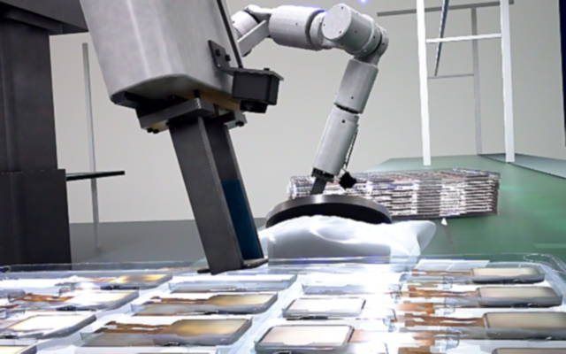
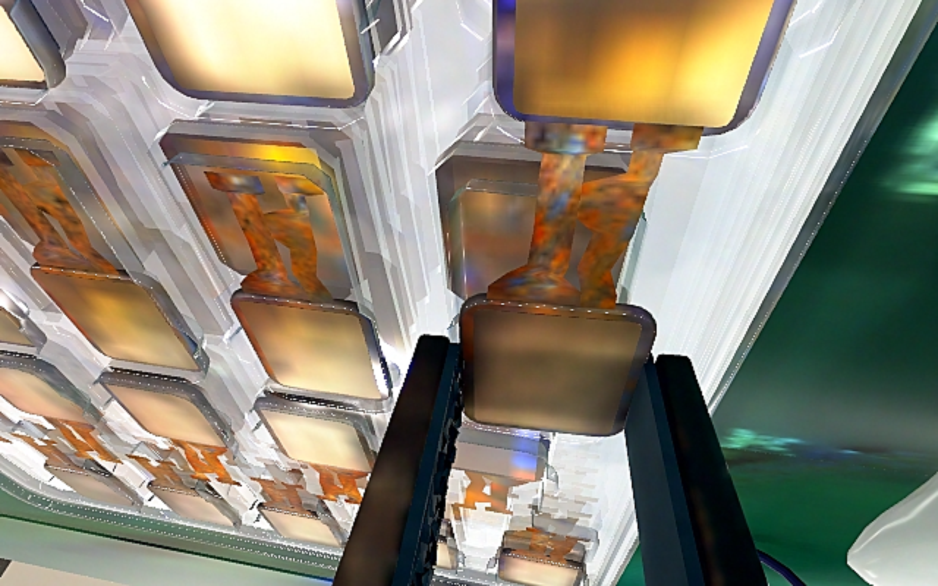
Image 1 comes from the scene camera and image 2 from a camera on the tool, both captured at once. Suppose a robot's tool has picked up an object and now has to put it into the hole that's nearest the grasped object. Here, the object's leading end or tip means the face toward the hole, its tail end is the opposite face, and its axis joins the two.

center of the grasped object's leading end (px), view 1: (233, 267)
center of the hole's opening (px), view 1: (233, 277)
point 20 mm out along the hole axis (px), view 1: (231, 244)
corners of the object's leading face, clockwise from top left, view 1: (194, 274), (213, 267), (270, 261), (255, 268)
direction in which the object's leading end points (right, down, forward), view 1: [0.12, 0.99, -0.03]
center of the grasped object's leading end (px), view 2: (549, 367)
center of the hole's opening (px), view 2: (533, 345)
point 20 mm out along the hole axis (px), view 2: (520, 434)
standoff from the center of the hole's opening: 5.0 mm
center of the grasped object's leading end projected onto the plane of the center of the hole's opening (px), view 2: (551, 346)
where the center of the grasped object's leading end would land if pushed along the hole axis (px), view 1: (234, 276)
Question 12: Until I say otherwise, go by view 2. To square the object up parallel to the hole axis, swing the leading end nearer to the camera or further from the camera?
nearer
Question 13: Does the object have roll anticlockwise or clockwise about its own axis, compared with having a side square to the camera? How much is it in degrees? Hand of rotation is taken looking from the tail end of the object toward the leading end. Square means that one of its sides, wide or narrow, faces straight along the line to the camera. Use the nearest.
clockwise, 4 degrees
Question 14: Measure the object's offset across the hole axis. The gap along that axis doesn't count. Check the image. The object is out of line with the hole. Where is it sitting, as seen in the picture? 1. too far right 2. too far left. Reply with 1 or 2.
1
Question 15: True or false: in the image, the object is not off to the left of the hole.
True
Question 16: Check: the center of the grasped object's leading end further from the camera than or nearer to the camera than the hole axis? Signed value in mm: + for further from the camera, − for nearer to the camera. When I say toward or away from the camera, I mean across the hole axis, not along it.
-0.4
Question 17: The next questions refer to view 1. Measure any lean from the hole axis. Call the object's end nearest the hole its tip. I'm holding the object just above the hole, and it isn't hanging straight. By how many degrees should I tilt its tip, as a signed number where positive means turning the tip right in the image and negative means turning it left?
-4°
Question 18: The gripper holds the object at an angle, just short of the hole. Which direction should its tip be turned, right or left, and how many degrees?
Left, 4 degrees
